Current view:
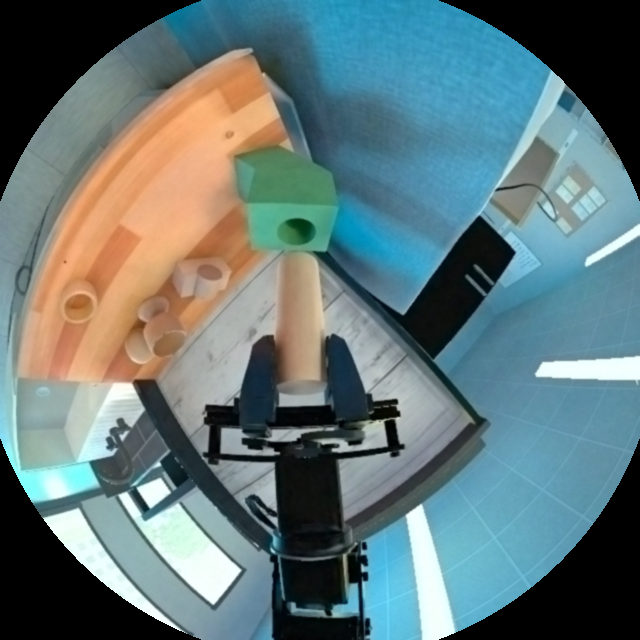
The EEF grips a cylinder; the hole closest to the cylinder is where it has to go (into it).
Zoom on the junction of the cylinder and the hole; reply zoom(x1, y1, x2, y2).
zoom(150, 130, 420, 400)
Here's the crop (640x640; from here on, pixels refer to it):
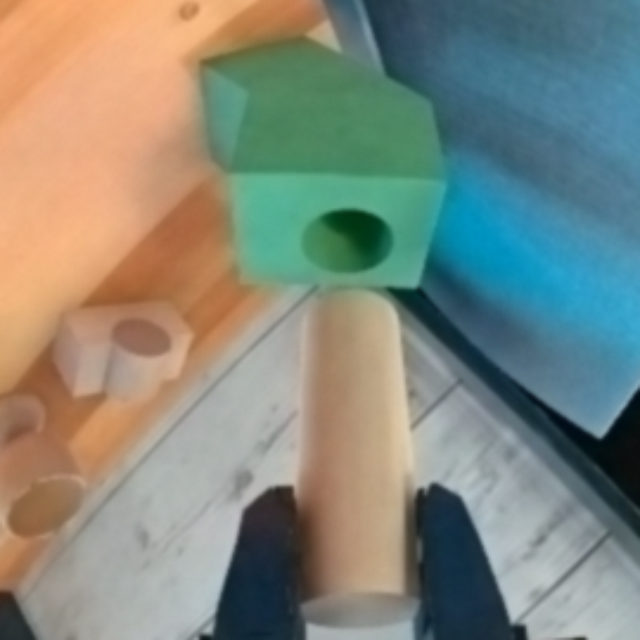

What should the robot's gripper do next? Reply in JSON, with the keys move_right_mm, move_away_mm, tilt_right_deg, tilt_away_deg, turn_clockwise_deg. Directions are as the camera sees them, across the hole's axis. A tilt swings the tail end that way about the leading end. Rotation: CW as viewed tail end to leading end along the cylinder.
{"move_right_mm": -0.6, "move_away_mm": -8.2, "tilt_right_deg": 0, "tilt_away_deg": 9, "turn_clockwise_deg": 0}
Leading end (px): (350, 324)
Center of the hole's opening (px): (347, 243)
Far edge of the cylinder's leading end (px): (351, 356)
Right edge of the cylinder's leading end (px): (398, 323)
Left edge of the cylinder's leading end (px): (303, 326)
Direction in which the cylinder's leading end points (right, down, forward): [-0.08, -0.84, 0.54]
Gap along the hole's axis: 27 mm
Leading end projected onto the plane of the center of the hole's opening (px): (349, 259)
